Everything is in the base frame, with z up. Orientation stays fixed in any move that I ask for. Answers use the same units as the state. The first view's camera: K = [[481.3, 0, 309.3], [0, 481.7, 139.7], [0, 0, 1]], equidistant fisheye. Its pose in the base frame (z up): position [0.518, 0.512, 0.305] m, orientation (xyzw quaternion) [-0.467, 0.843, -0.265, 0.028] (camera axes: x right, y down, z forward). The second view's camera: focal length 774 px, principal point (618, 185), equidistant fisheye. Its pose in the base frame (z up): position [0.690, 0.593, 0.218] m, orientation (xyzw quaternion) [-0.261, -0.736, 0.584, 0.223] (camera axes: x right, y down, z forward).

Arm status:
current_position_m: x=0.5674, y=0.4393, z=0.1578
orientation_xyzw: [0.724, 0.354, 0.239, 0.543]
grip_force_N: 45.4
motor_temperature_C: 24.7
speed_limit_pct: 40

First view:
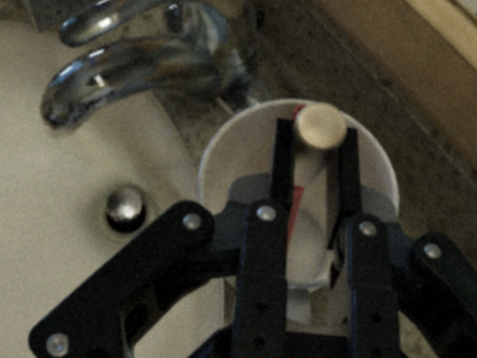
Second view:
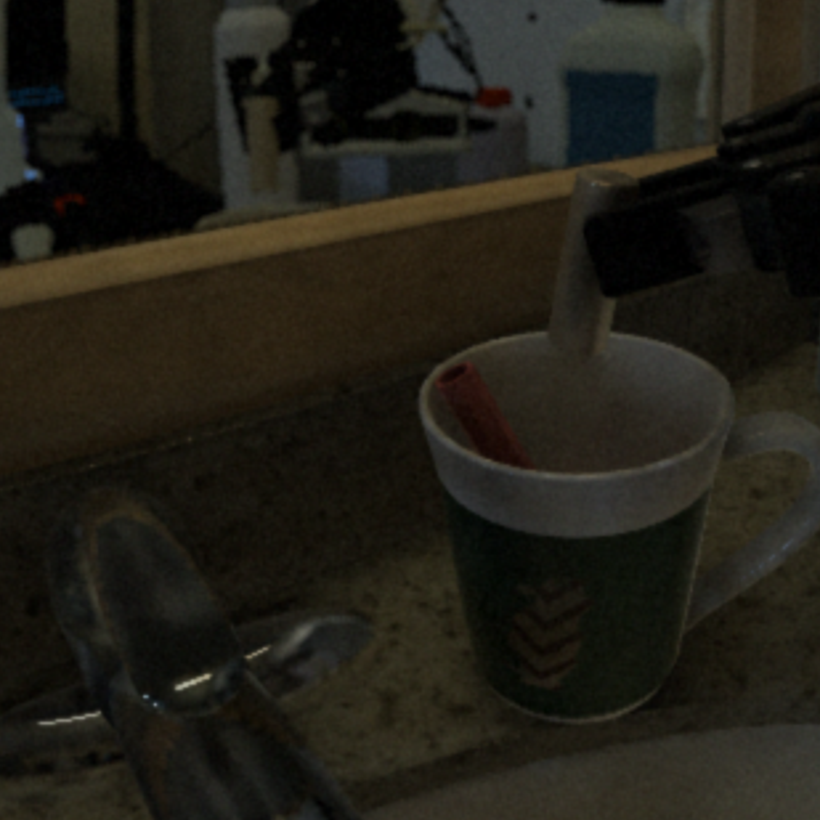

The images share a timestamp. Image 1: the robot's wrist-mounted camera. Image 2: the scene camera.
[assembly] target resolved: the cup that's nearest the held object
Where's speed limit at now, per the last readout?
40%

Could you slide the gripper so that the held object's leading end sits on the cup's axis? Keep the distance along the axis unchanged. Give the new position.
x=0.5649, y=0.4363, z=0.1578

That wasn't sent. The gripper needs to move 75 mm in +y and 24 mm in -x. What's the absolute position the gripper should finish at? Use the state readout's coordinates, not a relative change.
x=0.5434, y=0.5143, z=0.1578
